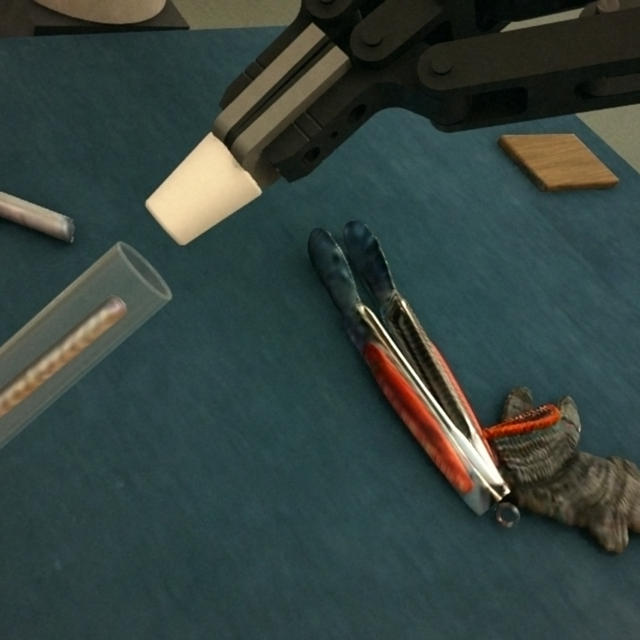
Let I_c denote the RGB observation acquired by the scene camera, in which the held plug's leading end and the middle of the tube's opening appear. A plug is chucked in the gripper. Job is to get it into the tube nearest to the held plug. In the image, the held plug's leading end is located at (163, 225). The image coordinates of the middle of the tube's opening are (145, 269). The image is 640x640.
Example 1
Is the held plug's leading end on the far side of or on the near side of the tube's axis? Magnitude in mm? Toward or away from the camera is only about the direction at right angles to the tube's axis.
1.7 mm to the near side
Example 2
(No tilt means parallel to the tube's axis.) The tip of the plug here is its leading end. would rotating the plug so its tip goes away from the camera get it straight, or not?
yes
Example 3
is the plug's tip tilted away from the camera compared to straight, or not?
no
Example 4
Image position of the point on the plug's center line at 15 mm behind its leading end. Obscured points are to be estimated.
(205, 189)
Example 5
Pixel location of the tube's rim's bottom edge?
(169, 294)
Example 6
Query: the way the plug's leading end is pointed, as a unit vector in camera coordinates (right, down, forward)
[-0.76, 0.65, 0.00]
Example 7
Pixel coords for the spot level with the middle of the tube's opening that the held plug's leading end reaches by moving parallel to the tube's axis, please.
(130, 255)
